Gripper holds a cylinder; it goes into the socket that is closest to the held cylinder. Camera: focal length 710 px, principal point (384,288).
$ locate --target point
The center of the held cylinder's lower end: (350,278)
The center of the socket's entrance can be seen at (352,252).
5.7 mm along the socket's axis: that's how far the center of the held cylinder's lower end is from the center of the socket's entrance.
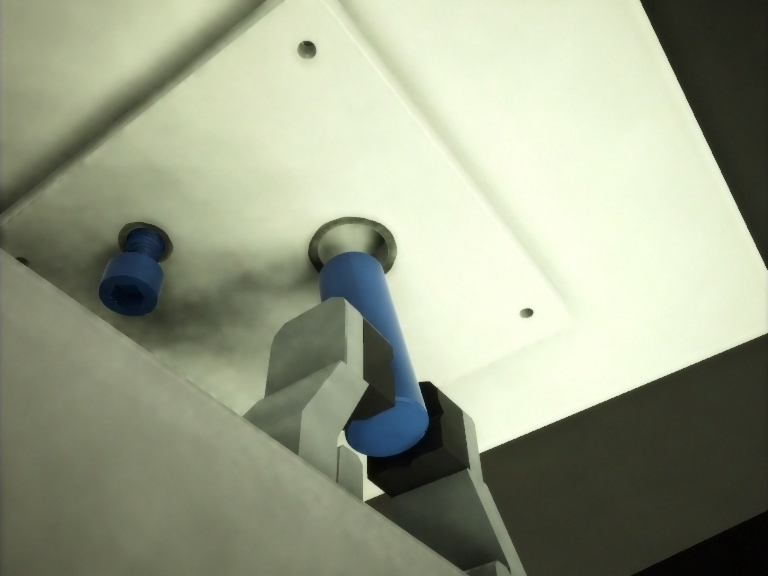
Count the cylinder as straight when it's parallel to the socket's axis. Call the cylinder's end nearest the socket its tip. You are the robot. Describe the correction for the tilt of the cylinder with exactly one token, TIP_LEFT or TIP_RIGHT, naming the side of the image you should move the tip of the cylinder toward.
TIP_RIGHT

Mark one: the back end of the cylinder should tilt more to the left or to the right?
left

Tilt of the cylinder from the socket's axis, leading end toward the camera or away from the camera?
away

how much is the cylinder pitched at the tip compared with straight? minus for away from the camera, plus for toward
-6°

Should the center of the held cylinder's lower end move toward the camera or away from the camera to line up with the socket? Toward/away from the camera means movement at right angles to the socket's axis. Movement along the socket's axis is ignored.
toward

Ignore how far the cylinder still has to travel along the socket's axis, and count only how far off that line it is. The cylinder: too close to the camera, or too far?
Too far

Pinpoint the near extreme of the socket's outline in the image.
(353,223)

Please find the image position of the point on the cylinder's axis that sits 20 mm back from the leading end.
(364,331)

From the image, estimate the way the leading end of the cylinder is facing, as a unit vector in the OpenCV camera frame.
[-0.18, -0.58, 0.79]

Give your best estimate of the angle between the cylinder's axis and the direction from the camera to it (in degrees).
36°

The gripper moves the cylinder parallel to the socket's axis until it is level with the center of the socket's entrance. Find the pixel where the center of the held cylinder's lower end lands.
(351,262)

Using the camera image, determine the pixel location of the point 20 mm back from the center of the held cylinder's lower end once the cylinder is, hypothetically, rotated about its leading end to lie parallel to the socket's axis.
(350,338)

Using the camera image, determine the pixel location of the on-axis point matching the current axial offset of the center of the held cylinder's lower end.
(352,267)
